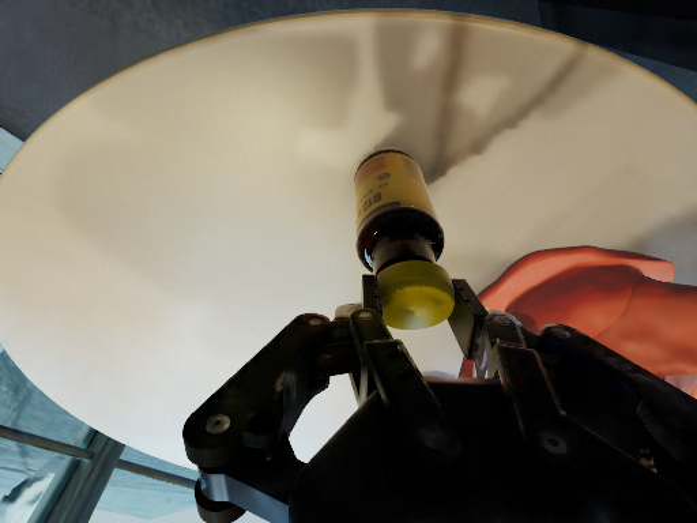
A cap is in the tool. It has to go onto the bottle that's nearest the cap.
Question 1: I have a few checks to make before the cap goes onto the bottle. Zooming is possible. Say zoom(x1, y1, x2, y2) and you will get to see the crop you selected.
zoom(350, 200, 500, 350)
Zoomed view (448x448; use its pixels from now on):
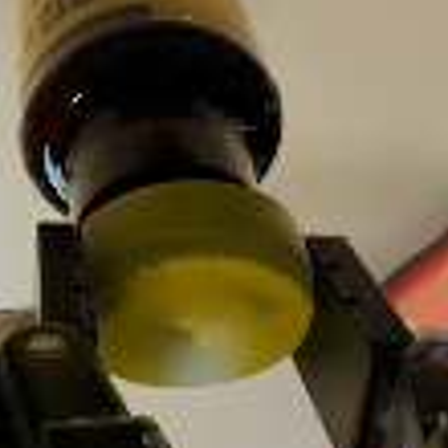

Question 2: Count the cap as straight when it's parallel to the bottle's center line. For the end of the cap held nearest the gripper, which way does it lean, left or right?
left

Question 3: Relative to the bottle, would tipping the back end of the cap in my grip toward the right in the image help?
Yes

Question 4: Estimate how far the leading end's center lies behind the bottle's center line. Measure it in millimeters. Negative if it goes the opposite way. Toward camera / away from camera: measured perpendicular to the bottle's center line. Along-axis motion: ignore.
3

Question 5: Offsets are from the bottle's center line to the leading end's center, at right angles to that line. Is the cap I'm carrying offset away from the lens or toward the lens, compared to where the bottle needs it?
It's offset away from the lens.

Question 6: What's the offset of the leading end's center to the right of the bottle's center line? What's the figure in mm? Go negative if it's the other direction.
1

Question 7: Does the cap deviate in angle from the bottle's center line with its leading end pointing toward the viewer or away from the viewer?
toward

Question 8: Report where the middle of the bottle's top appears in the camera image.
(169, 236)

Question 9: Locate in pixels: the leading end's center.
(182, 258)

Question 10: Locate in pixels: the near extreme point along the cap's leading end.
(168, 182)

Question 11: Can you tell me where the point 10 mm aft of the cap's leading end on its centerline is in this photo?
(189, 307)

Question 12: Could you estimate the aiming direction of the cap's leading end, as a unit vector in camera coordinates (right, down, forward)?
[0.01, -0.75, 0.66]

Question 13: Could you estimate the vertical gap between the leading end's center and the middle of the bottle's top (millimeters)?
3 mm

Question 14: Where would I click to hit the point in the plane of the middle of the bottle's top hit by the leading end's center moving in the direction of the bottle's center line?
(180, 247)

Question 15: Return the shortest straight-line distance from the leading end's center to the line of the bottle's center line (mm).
3 mm
